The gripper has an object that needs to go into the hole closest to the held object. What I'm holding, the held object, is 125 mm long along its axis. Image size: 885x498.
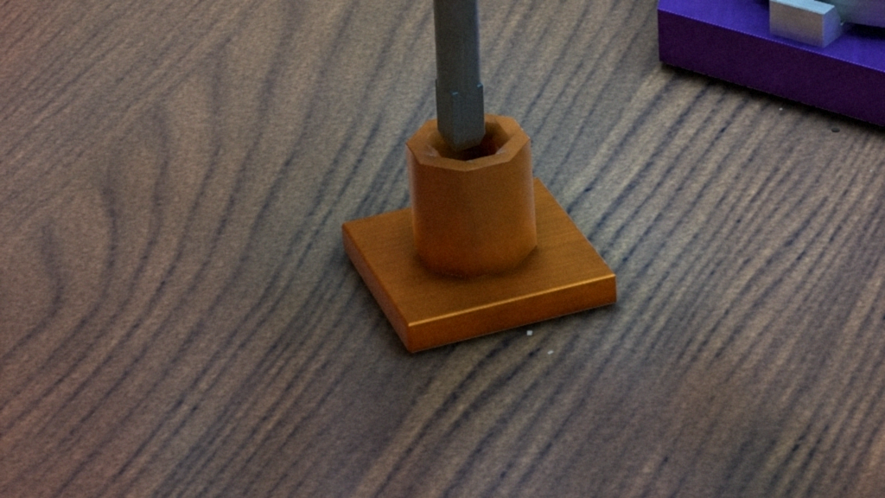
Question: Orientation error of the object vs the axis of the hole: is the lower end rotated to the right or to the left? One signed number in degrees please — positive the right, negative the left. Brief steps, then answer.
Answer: Lower end at x=461, y=143
30 mm back along its center line: x=456, y=25
If it were straight, that would be at x=452, y=22
The difference has a component of 4.1 px to the right
At about 4.6 px/mm, that's 4.1 / 4.6 = 0.9 mm
Its back end leans asin(0.9 / 30) = 2° that way, so its lower end points to the left
=> -2

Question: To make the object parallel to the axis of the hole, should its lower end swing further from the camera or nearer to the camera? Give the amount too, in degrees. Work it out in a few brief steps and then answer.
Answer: If it were straight, the object would be seen about 61° from end-on
It's seen about 58° from end-on
Its back end leans 61 - 58 = 3° nearer to the camera, so its lower end points further from the camera
=> 3° nearer

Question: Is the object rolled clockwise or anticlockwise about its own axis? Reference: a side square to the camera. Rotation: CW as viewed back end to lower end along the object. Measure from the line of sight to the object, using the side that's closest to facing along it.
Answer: Anticlockwise

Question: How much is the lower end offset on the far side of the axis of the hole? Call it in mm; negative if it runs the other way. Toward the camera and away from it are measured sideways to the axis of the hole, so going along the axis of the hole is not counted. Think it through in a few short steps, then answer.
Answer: Lower end at x=461, y=143, hole at x=467, y=140
Gap along the axis ≈ 1.1 mm
Pushed straight in, it lands at x=462, y=147
Its miss has a component of 6.7 px nearer to the camera
Scale that way ≈ 2.15 px/mm
Offset = 6.7 / 2.15 = 3.1 mm
=> -3.1

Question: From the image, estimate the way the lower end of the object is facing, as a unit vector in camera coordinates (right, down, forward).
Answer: [0.04, 0.83, 0.56]
